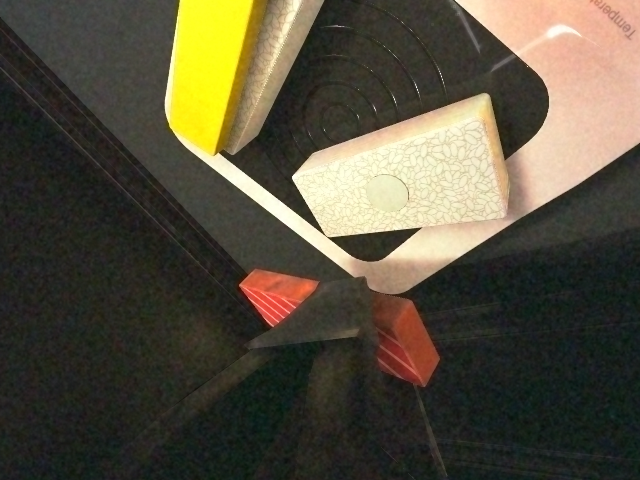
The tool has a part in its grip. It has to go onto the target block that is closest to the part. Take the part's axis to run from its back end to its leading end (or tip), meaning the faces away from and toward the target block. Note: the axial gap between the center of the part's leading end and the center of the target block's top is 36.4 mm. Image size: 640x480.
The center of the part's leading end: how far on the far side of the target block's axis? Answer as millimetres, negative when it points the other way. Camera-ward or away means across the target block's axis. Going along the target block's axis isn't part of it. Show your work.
Leading end at [331, 304], target block at [387, 195]
Gap along the axis ≈ 36.4 mm
Pushed straight on, it lands at [365, 239]
Its miss has a component of 49.2 px away from the camera
Scale that way ≈ 1.94 px/mm
Offset = 49.2 / 1.94 = 25.4 mm
Answer: 25.4
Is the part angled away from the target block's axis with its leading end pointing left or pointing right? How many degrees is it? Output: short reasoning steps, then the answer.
Leading end at [331, 304]
10 mm back along its center line: [314, 326]
If it were straight, that would be at [320, 327]
The difference has a component of 5.6 px left
At about 3.02 px/mm, that's 5.6 / 3.02 = 1.9 mm
Its back end leans asin(1.9 / 10) = 11° that way, so its leading end points right
Answer: Right, 11 deg
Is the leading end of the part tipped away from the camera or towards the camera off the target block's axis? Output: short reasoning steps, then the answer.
Leading end at [331, 304]
10 mm back along its center line: [314, 326]
If it were straight, that would be at [320, 327]
The difference has a component of 2.7 px away from the camera
At about 1.52 px/mm, that's 2.7 / 1.52 = 1.8 mm
Its back end leans asin(1.8 / 10) = 10° that way, so its leading end points towards the camera
Answer: Towards
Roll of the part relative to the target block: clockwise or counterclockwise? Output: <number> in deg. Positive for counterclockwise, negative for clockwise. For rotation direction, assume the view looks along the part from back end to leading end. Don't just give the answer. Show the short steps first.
Across its leading end, its midline runs from [315, 279] to [346, 328]
Matched to the target block, that would run from [315, 279] to [346, 328]
So it's rolled about 0°
Answer: 0
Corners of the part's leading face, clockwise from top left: [255, 267], [413, 298], [442, 359], [285, 308]
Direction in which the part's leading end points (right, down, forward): [0.59, -0.63, 0.49]
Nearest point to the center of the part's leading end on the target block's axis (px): [353, 262]
